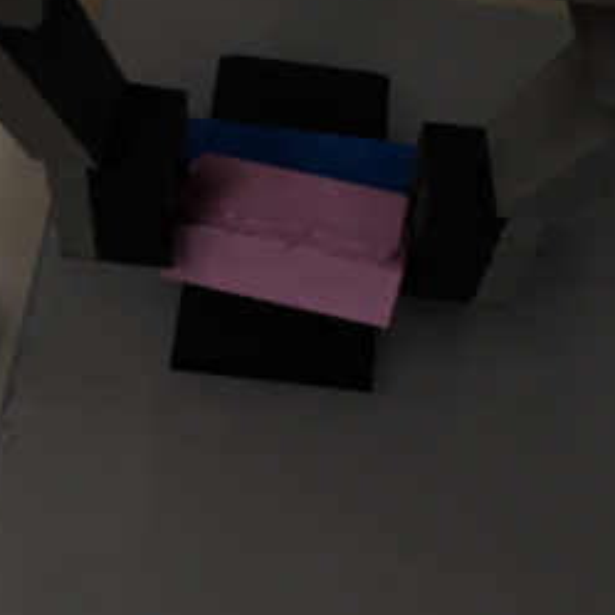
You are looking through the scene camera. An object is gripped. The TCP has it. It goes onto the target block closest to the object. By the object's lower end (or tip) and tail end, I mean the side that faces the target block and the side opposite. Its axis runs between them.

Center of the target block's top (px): (296, 164)
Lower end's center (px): (285, 267)
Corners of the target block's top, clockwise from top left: (158, 111), (441, 146), (439, 218), (144, 182)
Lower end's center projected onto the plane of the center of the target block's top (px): (283, 281)

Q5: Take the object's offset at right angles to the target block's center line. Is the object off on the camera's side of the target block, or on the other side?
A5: the camera's side

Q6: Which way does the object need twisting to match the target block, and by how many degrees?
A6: Counterclockwise, 8.7°

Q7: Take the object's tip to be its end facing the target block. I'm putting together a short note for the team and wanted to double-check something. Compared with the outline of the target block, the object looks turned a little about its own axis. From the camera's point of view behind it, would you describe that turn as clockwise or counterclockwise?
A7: Clockwise

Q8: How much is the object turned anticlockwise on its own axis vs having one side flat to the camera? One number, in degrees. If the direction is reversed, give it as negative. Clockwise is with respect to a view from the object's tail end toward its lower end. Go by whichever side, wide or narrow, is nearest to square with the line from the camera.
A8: -7.0

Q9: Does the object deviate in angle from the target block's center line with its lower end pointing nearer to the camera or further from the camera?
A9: Nearer

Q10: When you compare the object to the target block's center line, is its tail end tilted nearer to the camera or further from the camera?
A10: Further

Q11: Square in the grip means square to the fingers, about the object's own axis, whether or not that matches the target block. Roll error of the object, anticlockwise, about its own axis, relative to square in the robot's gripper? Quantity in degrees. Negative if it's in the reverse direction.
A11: -9.6
